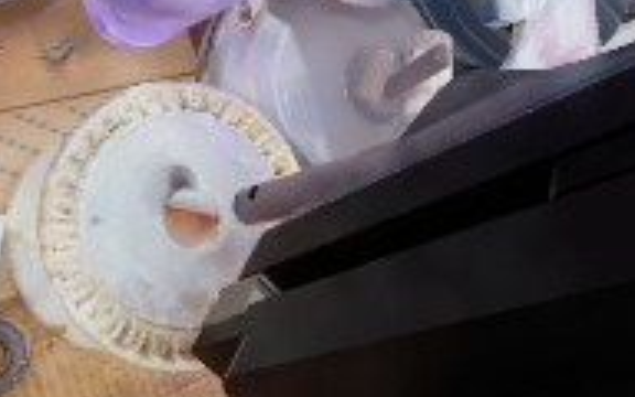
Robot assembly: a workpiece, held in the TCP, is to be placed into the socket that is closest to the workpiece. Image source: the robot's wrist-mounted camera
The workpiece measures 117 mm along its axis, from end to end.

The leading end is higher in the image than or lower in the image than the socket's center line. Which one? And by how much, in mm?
lower, 1 mm

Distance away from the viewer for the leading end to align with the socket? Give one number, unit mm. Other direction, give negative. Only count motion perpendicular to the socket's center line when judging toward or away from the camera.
+7
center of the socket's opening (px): [193, 218]
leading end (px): [249, 207]
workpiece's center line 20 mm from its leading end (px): [278, 199]
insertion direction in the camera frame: [-0.56, 0.20, 0.80]

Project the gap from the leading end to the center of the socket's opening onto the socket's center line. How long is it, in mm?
Can't tell exactly at this size: roughly 48 to 79 mm. A closer look would settle it.
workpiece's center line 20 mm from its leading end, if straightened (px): [279, 200]
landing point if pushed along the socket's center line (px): [178, 224]
